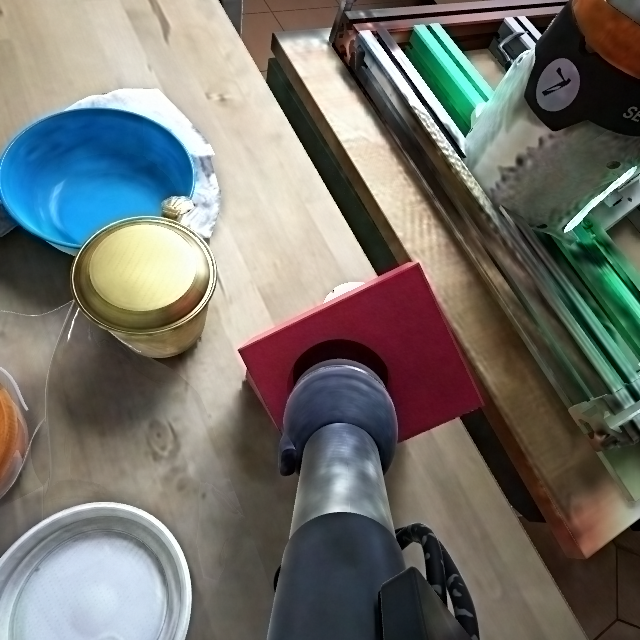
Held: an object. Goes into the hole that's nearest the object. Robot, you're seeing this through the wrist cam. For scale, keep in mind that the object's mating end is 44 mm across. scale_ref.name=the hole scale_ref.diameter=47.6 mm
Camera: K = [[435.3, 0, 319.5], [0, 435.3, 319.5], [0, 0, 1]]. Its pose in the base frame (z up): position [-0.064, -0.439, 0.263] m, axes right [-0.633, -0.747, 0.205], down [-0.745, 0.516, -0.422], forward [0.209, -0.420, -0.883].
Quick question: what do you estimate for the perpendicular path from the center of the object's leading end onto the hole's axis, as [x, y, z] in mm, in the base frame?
[2.6, -1.5, 1.9]

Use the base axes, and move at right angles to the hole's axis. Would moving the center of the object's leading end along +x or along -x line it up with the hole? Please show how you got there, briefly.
Move right ≈ -0.2 mm, along [-0.66, -0.71, 0.24]
Move farther from the camera ≈ -3.5 mm, along [-0.70, 0.47, -0.54]
x: -0.2 × -0.66 + -3.5 × -0.7 = 2.6 mm
Answer: +x

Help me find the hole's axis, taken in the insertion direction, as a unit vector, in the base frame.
[0.27, -0.52, -0.81]

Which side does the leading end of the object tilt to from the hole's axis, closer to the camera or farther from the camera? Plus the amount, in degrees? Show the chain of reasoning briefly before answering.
Leading end at (339, 406)
50 mm back along its center line: (340, 465)
If it were straight, that would be at (338, 458)
The difference has a component of 6.4 px farther from the camera
At about 3.02 px/mm, that's 6.4 / 3.02 = 2.1 mm
Its tail end leans asin(2.1 / 50) = 2° that way, so its leading end points closer to the camera
Answer: 2° closer

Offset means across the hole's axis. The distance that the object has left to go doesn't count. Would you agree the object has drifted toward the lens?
No

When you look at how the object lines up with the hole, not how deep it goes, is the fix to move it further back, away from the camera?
No
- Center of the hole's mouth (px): (339, 391)
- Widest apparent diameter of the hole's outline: 107 px
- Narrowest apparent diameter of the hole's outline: 102 px
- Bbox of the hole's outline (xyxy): [286, 339, 393, 441]
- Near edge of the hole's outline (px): (341, 339)
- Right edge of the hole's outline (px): (393, 393)
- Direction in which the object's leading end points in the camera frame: [0.04, -0.17, 0.98]
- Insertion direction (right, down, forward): [0.05, -0.13, 0.99]
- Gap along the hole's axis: 9.5 mm
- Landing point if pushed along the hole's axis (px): (340, 399)
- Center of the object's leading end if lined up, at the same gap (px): (339, 398)
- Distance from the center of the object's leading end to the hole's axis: 3.5 mm
